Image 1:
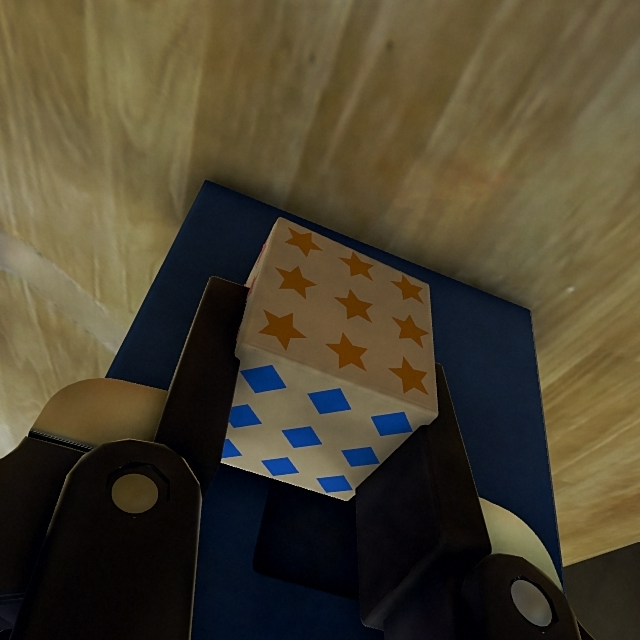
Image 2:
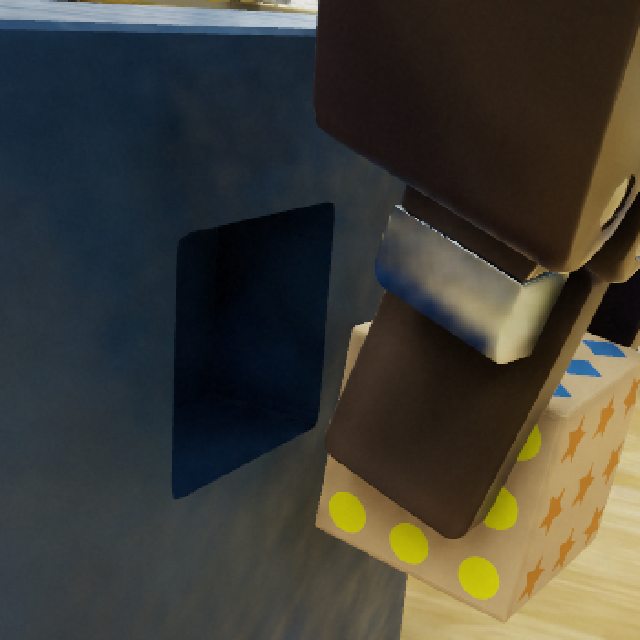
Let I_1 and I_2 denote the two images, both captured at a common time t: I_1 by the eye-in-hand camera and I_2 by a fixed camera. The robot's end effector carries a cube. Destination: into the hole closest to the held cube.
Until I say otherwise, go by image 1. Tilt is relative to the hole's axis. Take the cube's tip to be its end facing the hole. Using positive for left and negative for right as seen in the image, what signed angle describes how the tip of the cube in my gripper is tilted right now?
5°

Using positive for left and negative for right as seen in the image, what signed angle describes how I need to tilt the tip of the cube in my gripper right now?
-5°

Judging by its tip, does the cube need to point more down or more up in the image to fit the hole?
up

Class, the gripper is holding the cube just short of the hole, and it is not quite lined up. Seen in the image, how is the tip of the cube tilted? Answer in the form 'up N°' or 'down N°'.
down 7°

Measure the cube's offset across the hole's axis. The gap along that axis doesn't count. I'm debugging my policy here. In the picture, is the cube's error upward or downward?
Upward

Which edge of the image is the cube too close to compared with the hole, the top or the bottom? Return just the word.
top

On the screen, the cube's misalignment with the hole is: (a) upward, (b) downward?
(a) upward

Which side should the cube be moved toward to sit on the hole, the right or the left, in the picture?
right
